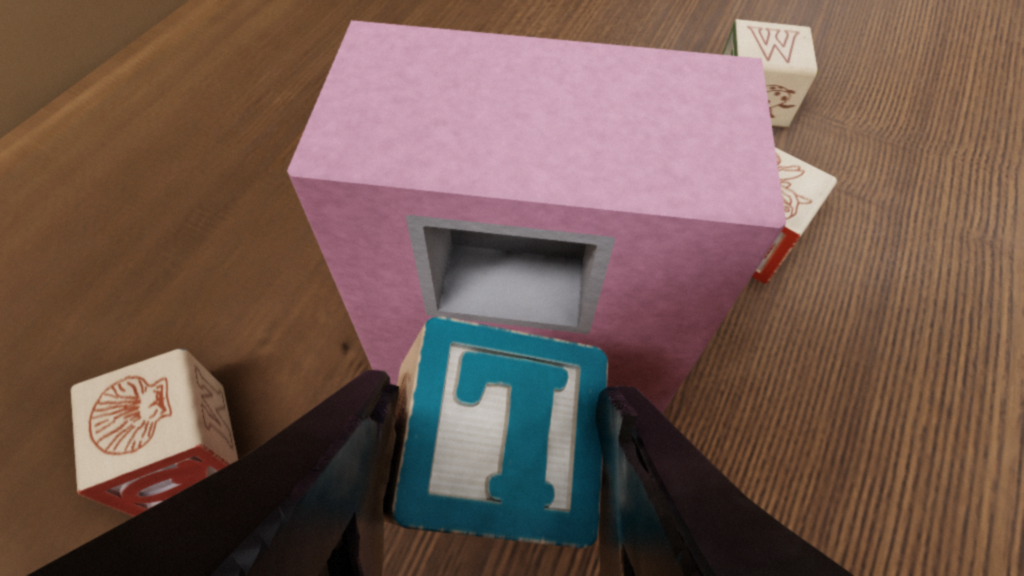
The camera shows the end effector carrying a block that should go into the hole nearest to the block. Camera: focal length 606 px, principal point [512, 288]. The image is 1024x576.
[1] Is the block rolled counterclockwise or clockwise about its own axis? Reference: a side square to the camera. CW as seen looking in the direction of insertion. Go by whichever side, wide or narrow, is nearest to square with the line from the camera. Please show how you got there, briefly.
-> Across its leading end, its midline runs from [414, 336] to [574, 366]
Square to the camera, that would run from [413, 341] to [579, 362]
So it's rolled about 13° clockwise
Answer: clockwise

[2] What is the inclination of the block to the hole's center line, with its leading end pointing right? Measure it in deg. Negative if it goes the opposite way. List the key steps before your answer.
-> Leading end at [496, 351]
30 mm back along its center line: [474, 531]
If it were straight, that would be at [470, 528]
The difference has a component of 4.6 px right
At about 6.38 px/mm, that's 4.6 / 6.38 = 0.7 mm
Its tail end leans asin(0.7 / 30) = 1° that way, so its leading end points left
Answer: -1

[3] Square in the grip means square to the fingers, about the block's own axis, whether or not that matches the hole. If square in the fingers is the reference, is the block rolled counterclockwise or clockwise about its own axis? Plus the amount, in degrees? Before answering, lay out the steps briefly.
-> Across its leading end, its midline runs from [414, 336] to [574, 366]
Square in the fingers, that would run from [414, 342] to [579, 361]
So it's rolled about 15° clockwise
Answer: 15 degrees clockwise

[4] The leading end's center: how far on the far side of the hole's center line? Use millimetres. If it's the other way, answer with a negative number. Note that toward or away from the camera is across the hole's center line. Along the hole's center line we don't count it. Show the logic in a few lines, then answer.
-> Leading end at [496, 351], hole at [508, 281]
Gap along the axis ≈ 17.5 mm
Pushed straight in, it lands at [508, 270]
Its miss has a component of 10.7 px to the near side
Scale that way ≈ 2.75 px/mm
Offset = 10.7 / 2.75 = 3.9 mm
Answer: -3.9

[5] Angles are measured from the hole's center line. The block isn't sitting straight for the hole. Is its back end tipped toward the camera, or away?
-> Away

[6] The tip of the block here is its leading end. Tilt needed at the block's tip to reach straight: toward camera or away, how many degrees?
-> Away, 11°

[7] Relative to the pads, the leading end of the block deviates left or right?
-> right

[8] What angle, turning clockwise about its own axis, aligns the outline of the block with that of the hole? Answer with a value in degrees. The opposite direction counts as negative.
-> -17
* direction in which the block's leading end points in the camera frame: [0.11, -0.93, 0.36]
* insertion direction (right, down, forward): [0.12, -0.84, 0.53]
